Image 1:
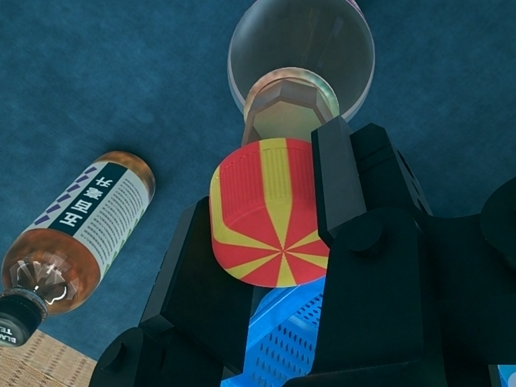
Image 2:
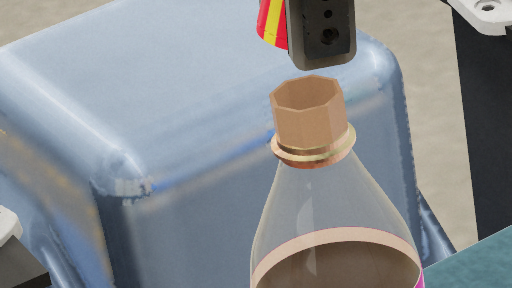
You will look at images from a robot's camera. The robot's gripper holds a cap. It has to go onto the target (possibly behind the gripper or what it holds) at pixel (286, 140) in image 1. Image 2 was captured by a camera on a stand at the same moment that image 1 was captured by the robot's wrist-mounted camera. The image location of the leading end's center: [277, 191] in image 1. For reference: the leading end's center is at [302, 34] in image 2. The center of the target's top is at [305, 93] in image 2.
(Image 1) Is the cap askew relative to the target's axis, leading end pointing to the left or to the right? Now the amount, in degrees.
Left, 11 degrees
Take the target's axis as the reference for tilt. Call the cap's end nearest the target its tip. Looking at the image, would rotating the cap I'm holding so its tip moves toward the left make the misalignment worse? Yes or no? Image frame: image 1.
Yes
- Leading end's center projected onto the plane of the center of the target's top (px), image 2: [311, 94]
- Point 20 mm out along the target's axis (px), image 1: [280, 175]
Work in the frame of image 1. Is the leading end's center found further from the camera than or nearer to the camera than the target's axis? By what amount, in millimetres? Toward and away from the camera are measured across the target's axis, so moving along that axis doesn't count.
Further, 2.4 mm
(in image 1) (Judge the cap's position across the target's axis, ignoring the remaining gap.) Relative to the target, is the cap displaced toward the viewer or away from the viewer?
Away from the viewer
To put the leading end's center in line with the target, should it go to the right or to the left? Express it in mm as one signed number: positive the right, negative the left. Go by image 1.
0.1
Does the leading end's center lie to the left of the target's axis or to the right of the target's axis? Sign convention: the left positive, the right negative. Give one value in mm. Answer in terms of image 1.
0.1
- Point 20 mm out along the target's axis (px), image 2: [297, 42]
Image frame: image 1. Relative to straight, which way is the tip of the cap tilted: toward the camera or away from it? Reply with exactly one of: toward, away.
toward
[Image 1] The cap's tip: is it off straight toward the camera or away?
Toward, by 11°.
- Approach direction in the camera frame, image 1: [0.13, -0.52, 0.84]
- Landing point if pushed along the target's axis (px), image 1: [284, 148]
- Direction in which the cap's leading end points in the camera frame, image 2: [-0.11, 0.89, 0.44]
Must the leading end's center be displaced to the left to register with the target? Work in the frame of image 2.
Yes
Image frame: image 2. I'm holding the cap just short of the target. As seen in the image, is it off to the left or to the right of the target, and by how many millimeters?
To the right, 2.0 mm
